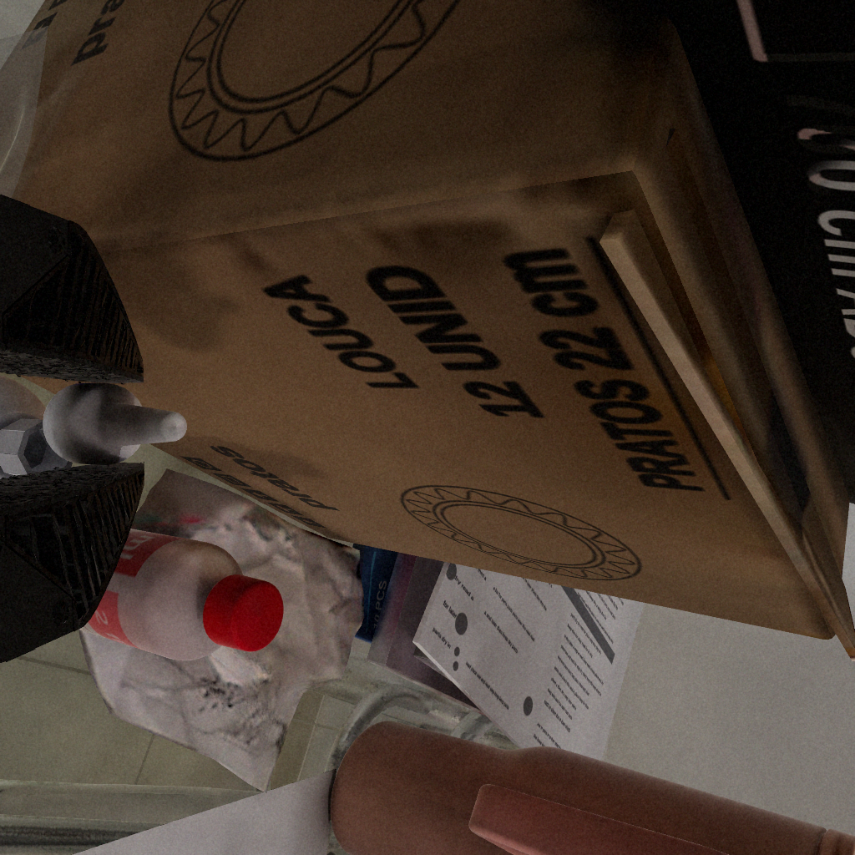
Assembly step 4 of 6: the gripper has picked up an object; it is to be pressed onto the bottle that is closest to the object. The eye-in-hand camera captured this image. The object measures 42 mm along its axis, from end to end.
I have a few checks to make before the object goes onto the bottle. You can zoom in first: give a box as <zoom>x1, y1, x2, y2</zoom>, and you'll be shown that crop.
<zoom>0, 240, 340, 580</zoom>
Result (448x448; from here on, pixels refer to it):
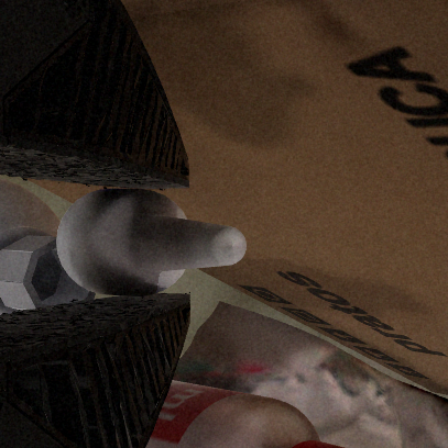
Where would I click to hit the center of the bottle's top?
(63, 277)
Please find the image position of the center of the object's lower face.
(108, 241)
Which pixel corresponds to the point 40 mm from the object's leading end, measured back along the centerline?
(224, 245)
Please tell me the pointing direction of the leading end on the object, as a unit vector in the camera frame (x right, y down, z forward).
[-0.75, -0.02, 0.66]
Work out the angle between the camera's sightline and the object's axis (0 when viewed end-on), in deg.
25°
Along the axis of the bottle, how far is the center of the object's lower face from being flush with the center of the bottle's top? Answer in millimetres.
5.7 mm
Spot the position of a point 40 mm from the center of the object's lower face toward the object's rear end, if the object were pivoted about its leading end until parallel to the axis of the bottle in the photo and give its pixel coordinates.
(248, 249)
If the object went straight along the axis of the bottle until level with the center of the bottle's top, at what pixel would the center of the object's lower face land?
(91, 240)
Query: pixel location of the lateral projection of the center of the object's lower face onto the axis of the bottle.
(80, 279)
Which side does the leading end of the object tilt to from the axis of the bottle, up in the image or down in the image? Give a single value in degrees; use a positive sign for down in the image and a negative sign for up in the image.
0
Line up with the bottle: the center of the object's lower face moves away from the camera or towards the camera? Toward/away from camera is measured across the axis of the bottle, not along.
towards
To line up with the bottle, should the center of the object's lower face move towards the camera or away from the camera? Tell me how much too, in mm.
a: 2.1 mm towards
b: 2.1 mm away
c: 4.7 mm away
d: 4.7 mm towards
d
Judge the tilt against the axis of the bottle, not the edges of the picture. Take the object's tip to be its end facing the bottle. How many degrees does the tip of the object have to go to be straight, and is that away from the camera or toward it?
6°, toward the camera
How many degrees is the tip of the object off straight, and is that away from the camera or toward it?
6°, away from the camera
